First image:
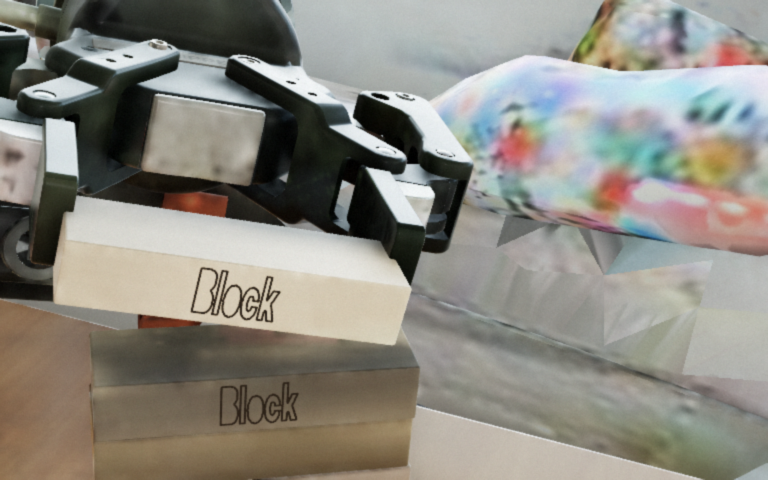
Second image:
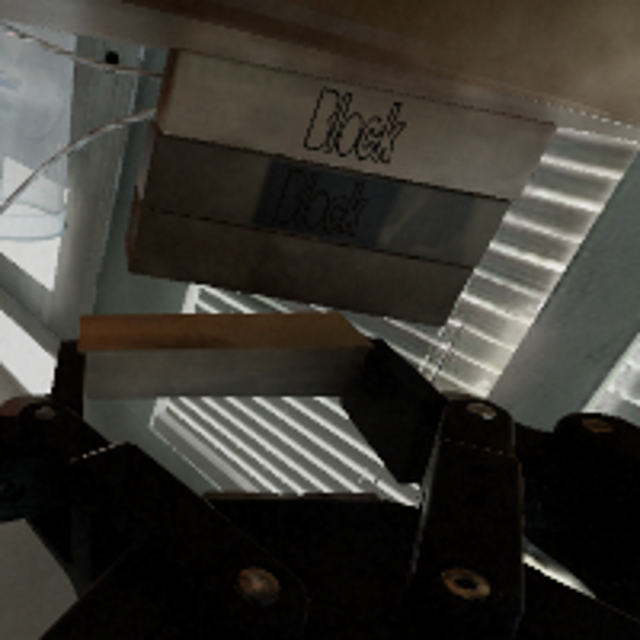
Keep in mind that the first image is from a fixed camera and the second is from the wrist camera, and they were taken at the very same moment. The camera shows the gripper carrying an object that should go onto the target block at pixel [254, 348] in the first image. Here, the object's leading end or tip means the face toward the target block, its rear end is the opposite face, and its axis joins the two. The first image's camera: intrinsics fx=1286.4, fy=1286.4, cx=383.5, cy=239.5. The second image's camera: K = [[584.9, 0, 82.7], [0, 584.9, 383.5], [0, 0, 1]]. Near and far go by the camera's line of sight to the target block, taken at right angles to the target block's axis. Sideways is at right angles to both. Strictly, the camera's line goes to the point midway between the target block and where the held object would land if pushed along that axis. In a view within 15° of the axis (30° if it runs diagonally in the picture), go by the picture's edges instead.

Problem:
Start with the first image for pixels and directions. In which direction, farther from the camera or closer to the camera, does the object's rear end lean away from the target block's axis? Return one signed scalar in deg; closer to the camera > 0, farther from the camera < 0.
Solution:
-4
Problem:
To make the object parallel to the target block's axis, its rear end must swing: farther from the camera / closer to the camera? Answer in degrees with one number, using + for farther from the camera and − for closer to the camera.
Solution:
-4
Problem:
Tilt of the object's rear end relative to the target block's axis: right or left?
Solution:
right
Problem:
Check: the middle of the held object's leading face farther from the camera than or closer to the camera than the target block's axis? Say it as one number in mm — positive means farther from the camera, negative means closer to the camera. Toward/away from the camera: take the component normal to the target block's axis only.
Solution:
-8.2
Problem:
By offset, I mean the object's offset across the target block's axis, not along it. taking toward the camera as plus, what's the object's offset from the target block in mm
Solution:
+8.2 mm
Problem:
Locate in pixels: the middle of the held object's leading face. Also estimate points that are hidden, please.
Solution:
[224, 300]
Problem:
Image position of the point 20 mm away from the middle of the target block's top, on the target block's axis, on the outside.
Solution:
[257, 273]
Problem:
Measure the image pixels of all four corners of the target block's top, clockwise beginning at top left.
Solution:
[88, 329], [396, 313], [422, 367], [91, 388]
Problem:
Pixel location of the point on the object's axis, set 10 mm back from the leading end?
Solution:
[234, 260]
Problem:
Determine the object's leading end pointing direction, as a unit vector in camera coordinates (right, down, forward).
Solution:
[-0.26, 0.89, 0.37]
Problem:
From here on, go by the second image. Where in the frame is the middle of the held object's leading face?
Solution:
[216, 329]
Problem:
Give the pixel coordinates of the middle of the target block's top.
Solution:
[274, 282]
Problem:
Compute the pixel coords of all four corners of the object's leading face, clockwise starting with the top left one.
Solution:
[79, 314], [340, 310], [376, 346], [77, 350]
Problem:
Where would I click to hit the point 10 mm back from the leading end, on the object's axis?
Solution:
[213, 362]
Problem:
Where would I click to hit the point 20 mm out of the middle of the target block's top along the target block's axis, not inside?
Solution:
[249, 353]
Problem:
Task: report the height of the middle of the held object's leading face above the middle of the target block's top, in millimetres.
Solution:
17.6 mm
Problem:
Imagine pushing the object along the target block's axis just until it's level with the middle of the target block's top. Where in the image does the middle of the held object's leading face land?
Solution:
[236, 267]
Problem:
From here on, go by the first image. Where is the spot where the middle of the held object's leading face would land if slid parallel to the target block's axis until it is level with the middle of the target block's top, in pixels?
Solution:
[222, 367]
